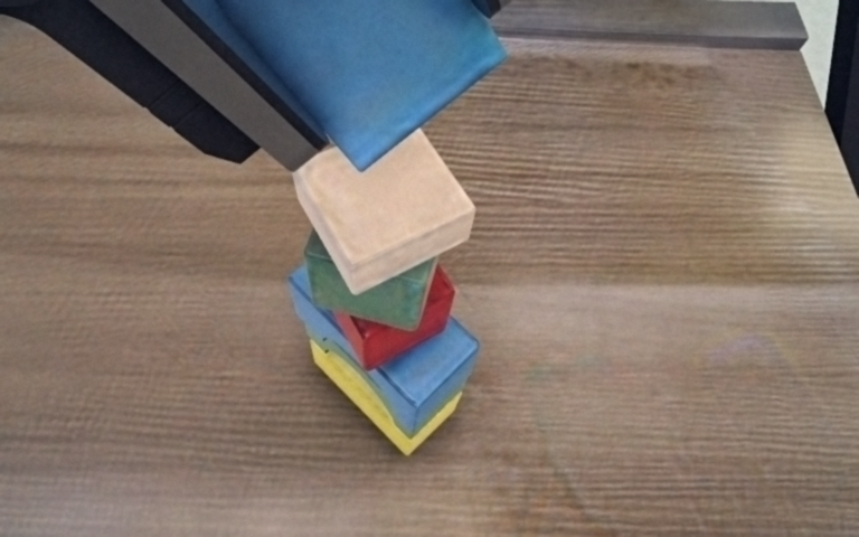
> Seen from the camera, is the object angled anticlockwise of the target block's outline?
Yes
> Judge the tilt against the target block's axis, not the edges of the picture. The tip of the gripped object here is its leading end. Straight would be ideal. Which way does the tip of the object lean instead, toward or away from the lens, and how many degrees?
Away from the lens, 18°
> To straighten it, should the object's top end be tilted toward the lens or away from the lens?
Away from the lens, 18 degrees.
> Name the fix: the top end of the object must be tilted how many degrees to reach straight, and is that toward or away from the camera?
18 degrees away from the camera
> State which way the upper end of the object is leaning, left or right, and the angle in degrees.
Left, 20 degrees
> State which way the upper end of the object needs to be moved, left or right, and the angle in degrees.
Right, 20 degrees
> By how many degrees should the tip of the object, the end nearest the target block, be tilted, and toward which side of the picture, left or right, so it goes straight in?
20° to the left
